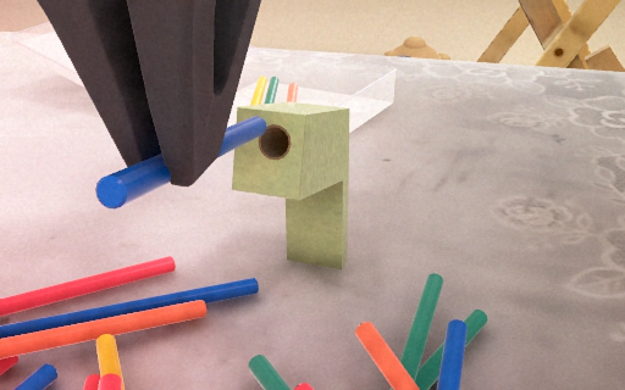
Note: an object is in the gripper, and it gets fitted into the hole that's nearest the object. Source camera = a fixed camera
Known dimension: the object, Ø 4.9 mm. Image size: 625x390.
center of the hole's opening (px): (274, 142)
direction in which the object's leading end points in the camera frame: [0.20, -0.21, 0.95]
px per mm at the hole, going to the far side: 3.8
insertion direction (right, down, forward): [0.32, -0.15, 0.93]

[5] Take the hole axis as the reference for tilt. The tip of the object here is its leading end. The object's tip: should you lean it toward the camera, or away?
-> toward

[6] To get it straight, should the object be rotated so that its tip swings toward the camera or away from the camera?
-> Toward the camera
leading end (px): (257, 126)
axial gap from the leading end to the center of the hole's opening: 0.64 cm

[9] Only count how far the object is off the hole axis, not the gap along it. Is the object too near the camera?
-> No

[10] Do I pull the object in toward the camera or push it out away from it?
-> Pull it in toward the camera, 0.9 mm.
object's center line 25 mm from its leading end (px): (223, 141)
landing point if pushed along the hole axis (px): (267, 124)
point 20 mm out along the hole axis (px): (240, 149)
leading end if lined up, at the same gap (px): (264, 144)

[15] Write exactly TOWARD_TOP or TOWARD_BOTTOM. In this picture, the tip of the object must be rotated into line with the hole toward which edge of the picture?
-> TOWARD_BOTTOM

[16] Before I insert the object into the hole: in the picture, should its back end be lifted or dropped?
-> Lifted
